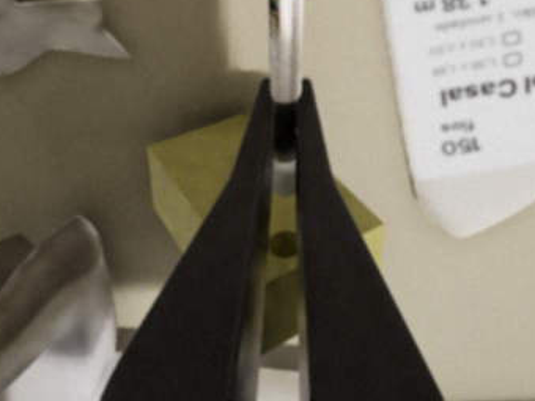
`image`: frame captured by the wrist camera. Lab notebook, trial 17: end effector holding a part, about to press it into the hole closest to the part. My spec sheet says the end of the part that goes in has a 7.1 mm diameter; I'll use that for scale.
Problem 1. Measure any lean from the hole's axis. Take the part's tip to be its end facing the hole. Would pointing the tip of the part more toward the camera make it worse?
No
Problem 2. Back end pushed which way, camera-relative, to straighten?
Away from the camera.
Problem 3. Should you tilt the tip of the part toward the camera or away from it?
toward
